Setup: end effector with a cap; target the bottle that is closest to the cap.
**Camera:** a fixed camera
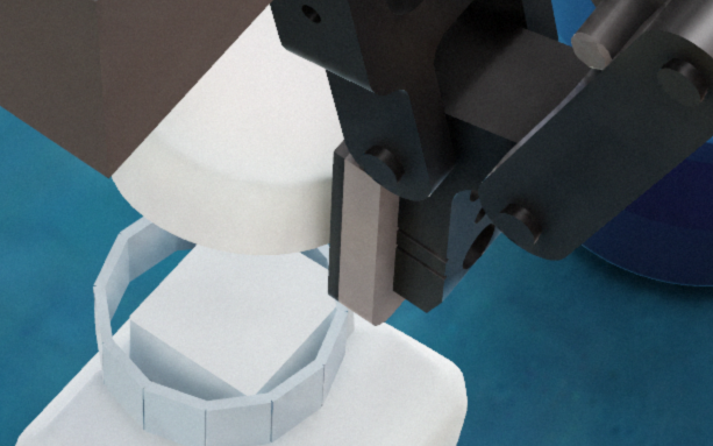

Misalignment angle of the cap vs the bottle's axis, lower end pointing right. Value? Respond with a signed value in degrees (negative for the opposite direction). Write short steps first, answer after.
Lower end at [253, 143]
10 mm back along its center line: [263, 90]
If it were straight, that would be at [254, 98]
The difference has a component of 9.2 px right
At about 8.45 px/mm, that's 9.2 / 8.45 = 1.1 mm
Its top leans asin(1.1 / 10) = 6° that way, so its lower end points left
Answer: -6
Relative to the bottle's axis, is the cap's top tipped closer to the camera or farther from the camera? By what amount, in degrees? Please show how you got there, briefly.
If it were straight, the cap would be seen about 32° from end-on
It's seen about 40° from end-on
Its top leans 40 - 32 = 8° farther from the camera, so its lower end points closer to the camera
Answer: farther, 8 degrees
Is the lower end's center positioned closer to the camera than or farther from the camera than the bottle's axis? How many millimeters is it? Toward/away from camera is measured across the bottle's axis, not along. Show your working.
Lower end at [253, 143], bottle at [223, 298]
Gap along the axis ≈ 30.0 mm
Pushed straight on, it lands at [250, 268]
Its miss has a component of 30.5 px farther from the camera
Scale that way ≈ 6.83 px/mm
Offset = 30.5 / 6.83 = 4.5 mm
Answer: farther, 4.5 mm
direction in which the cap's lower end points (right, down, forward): [-0.18, 0.63, 0.76]
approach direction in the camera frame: [-0.07, 0.53, 0.84]
